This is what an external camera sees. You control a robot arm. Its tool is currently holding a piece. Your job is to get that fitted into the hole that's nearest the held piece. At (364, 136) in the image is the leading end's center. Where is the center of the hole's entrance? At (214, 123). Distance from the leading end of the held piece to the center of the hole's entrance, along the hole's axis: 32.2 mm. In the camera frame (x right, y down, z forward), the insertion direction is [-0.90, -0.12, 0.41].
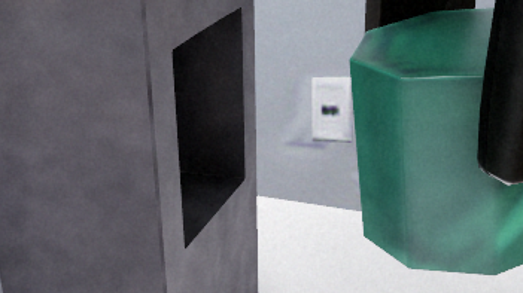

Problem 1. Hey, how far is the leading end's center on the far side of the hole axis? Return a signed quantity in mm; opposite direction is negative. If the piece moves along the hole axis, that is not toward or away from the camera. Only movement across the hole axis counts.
3.2
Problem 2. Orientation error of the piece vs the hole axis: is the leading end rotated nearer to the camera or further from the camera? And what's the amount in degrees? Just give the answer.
further, 3°
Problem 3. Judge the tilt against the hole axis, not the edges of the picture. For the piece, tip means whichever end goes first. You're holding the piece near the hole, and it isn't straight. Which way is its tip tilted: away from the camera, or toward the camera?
away
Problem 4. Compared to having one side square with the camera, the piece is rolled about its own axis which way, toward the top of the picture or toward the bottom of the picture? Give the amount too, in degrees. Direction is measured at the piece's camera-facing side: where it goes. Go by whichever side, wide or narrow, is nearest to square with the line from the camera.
down, 26°
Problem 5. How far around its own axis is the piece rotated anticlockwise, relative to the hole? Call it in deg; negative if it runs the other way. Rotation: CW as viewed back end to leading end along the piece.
6
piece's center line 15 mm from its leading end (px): (440, 137)
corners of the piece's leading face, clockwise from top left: (367, 28), (378, 199), (361, 241), (346, 60)
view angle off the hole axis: 70°
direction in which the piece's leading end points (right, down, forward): [-0.88, -0.05, 0.47]
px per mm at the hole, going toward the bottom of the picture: 4.5
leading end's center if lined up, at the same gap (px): (361, 135)
